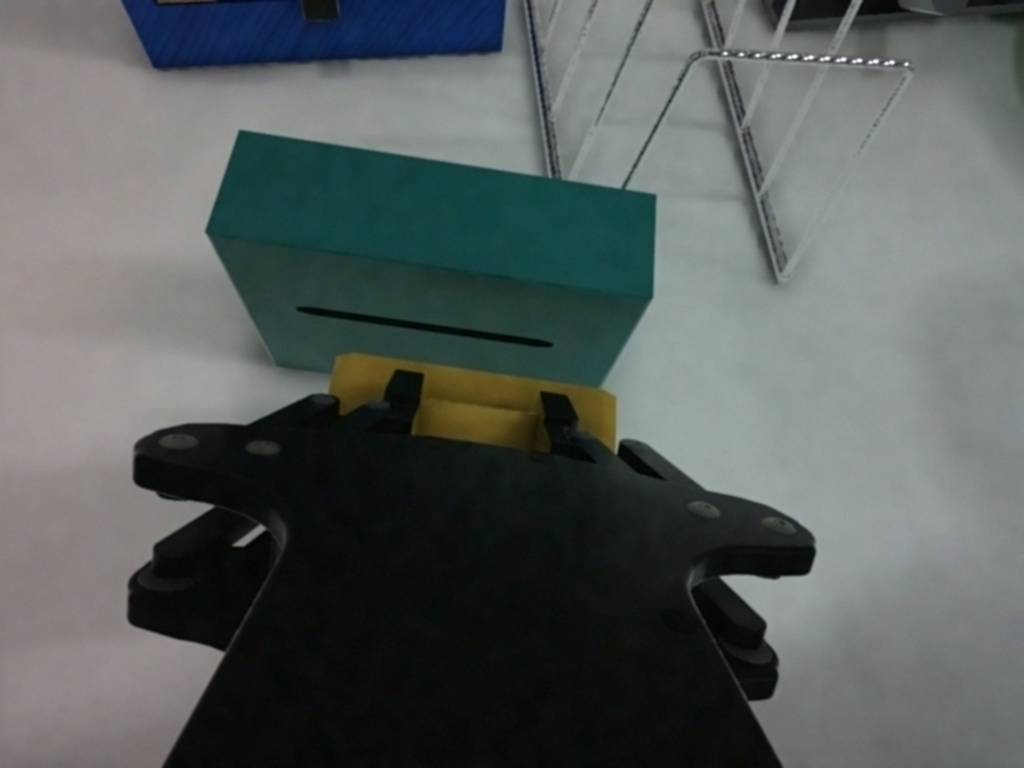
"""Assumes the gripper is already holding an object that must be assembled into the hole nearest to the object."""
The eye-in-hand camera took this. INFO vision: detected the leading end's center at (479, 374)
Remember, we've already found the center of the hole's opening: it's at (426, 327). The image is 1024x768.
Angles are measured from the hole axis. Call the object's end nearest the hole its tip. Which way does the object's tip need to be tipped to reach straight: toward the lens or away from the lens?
Toward the lens, by 5°.

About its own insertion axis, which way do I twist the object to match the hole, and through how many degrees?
Counterclockwise, through 2 degrees.

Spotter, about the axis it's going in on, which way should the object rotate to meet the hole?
Counterclockwise

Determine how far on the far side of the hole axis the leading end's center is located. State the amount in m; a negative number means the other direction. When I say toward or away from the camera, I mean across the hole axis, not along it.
-0.014

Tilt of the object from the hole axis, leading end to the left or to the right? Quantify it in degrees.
0°

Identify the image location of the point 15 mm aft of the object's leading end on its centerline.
(472, 428)

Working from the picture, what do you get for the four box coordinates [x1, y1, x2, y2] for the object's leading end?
[338, 349, 617, 397]

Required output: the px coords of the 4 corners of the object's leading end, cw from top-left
(338, 349), (617, 390), (613, 397), (339, 357)

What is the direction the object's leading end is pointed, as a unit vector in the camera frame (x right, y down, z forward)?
[0.09, -0.88, 0.46]

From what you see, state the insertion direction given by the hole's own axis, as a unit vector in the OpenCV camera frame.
[0.11, -0.91, 0.39]

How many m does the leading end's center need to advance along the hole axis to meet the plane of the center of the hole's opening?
0.018 m

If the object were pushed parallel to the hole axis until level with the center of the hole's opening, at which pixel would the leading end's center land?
(487, 313)

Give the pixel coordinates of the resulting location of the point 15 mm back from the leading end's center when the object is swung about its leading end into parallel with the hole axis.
(471, 430)

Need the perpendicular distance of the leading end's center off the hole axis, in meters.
0.021 m
